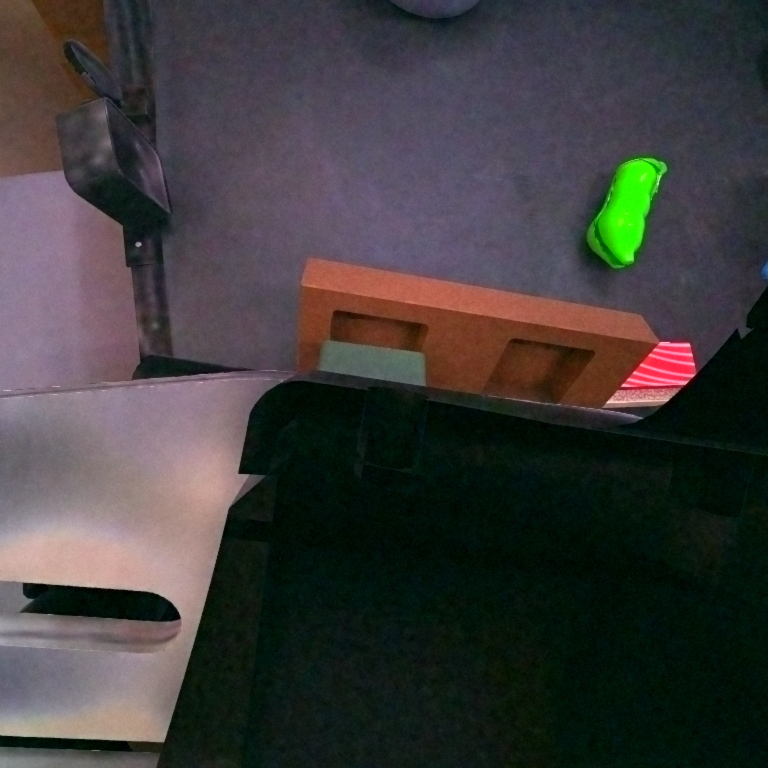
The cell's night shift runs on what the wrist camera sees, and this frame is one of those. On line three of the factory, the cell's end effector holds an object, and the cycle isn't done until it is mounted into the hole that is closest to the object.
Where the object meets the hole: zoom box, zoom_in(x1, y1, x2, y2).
zoom_in(260, 220, 500, 460)
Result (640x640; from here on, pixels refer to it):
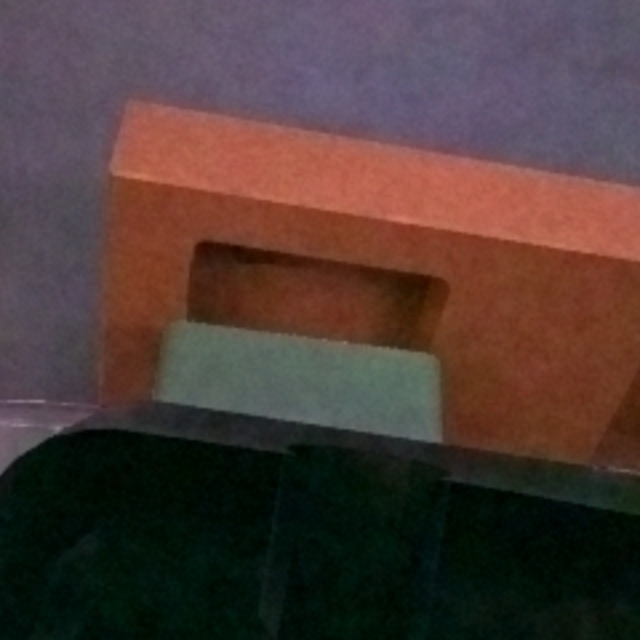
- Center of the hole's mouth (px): (303, 356)
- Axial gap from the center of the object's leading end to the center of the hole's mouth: 17 mm
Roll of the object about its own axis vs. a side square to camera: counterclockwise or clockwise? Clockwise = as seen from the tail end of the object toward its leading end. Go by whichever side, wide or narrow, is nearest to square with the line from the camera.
Clockwise
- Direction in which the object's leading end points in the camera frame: [0.04, -0.79, 0.62]
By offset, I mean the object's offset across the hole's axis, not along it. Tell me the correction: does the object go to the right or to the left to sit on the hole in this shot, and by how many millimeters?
To the right, 2 millimeters
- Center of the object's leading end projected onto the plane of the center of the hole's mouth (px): (292, 346)
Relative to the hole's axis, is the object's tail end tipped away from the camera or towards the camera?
Away
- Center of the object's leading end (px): (288, 421)
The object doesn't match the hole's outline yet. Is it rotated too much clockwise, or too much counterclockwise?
It's rotated too much counterclockwise.
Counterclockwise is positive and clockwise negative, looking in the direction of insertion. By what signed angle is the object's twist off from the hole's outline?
+2°
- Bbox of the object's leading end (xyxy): [157, 316, 443, 507]
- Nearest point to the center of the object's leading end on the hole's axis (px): (300, 432)
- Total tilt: 6°
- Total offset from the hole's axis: 3 mm
